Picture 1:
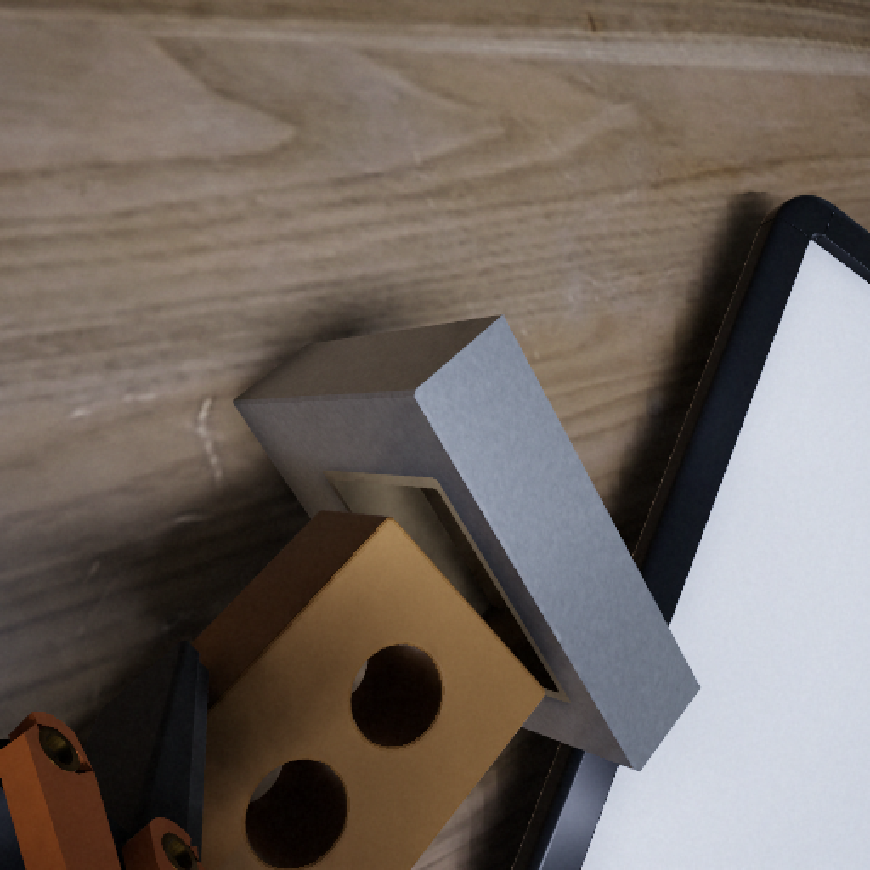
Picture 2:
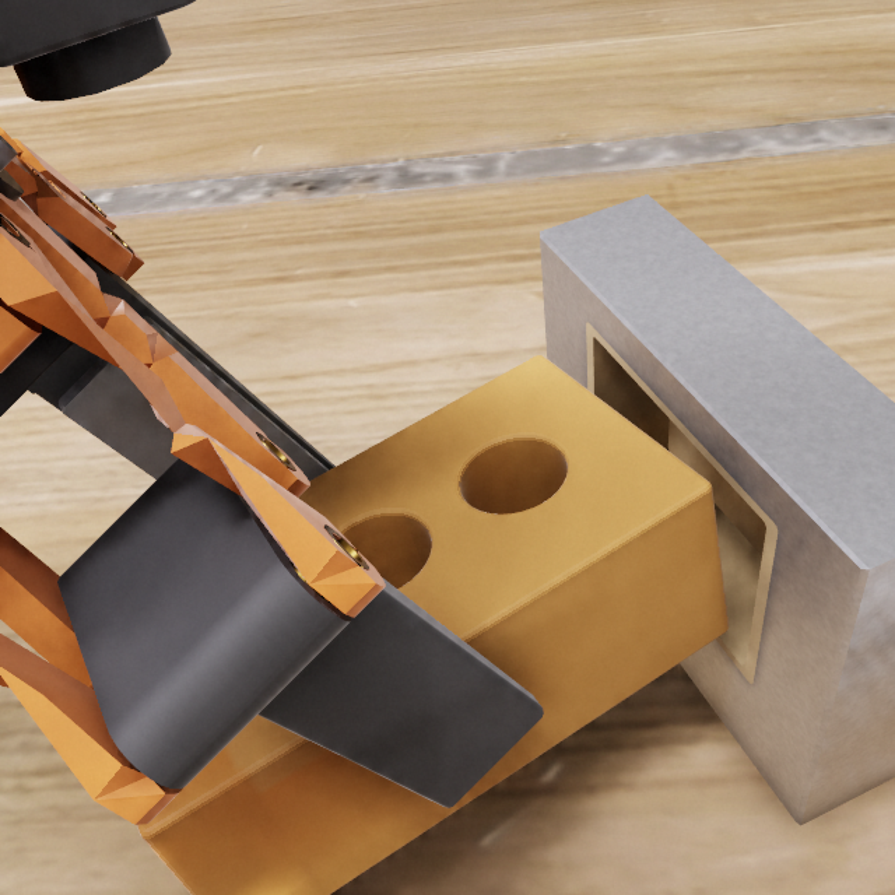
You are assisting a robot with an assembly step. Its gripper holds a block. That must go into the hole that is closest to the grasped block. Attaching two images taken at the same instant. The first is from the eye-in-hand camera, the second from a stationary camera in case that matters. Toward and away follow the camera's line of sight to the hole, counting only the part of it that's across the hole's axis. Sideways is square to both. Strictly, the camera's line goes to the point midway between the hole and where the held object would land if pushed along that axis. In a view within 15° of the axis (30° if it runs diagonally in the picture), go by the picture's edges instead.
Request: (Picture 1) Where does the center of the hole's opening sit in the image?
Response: x=442, y=583
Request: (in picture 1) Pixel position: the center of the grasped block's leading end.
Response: x=430, y=595
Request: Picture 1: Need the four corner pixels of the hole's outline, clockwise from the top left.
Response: x=330, y=479, x=436, y=488, x=560, y=693, x=446, y=656
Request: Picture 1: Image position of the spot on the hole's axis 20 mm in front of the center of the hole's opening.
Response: x=381, y=645
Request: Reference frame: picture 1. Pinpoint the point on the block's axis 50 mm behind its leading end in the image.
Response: x=268, y=782
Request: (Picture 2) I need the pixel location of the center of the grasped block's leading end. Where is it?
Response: x=632, y=485
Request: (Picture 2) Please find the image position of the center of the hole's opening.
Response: x=667, y=498
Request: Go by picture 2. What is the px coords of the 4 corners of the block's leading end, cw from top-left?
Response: x=540, y=350, x=715, y=483, x=733, y=630, x=572, y=486
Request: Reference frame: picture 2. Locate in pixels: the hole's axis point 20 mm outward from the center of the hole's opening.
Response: x=575, y=537
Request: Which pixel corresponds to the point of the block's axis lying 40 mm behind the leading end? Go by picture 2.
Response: x=454, y=592
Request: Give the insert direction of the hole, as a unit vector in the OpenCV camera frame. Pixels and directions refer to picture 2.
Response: [0.91, -0.35, 0.21]
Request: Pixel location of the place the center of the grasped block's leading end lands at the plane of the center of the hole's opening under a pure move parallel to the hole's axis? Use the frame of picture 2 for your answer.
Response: x=660, y=473
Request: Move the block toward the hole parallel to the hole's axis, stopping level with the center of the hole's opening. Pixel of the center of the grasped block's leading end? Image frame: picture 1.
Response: x=449, y=577
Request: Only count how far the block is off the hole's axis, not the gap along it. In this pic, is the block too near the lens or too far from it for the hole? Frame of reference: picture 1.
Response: Too near
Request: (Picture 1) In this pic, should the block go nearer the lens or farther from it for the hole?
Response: Farther
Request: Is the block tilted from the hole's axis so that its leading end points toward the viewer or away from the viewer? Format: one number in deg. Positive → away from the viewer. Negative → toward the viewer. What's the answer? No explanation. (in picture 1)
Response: -7
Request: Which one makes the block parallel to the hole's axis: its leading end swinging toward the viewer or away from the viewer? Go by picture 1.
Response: away
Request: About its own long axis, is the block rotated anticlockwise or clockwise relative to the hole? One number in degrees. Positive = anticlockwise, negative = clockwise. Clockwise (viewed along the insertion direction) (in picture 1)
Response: 7
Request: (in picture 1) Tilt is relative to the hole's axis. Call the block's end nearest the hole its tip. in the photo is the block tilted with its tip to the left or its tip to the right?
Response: left
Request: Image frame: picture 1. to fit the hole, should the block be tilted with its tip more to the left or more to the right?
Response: right
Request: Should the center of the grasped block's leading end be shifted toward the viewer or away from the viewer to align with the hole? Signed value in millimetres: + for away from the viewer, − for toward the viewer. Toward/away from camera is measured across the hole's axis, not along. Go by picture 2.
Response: 2.1
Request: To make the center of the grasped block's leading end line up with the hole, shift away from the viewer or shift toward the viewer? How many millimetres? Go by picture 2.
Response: away, 2.1 mm
